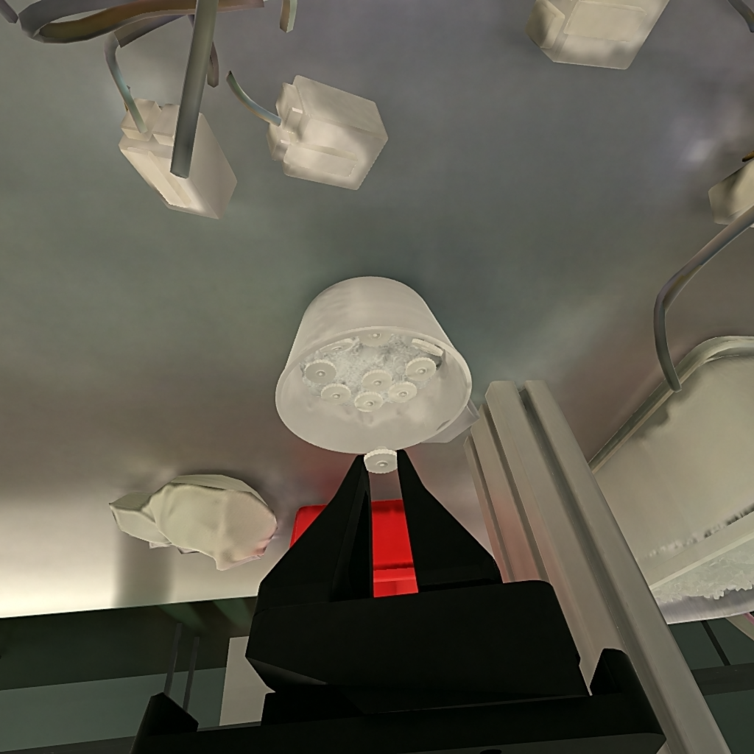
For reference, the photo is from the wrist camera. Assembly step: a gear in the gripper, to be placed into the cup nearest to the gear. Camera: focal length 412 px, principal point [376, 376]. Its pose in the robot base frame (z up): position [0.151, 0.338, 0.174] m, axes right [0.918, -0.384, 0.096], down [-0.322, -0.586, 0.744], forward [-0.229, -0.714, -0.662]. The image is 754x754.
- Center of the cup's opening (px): [375, 402]
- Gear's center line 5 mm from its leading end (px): [381, 459]
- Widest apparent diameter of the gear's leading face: 12 px
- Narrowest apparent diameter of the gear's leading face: 7 px
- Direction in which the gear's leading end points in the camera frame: [-0.06, -0.73, 0.68]
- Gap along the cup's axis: 28.3 mm
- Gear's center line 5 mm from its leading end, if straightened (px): [382, 459]
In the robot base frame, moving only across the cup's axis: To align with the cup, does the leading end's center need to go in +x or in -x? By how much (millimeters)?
-x, 1.2 mm
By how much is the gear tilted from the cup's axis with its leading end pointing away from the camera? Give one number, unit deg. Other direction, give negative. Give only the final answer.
1
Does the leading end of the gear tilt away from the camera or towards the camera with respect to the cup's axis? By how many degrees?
Away, 1 degree
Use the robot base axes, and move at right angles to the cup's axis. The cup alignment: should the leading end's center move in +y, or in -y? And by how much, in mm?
-y, 3.4 mm
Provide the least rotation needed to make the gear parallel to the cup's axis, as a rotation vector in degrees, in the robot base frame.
[2, 1, 0]
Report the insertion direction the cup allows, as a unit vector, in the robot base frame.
[0.00, 0.00, -1.00]
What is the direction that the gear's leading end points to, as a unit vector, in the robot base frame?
[0.02, -0.03, -1.00]
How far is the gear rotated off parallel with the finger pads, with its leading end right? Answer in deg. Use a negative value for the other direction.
0
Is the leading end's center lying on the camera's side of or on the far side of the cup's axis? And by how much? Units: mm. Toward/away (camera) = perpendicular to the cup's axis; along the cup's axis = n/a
Camera's side, 3.6 mm
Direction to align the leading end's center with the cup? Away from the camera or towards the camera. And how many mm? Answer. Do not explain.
Away, 3.6 mm
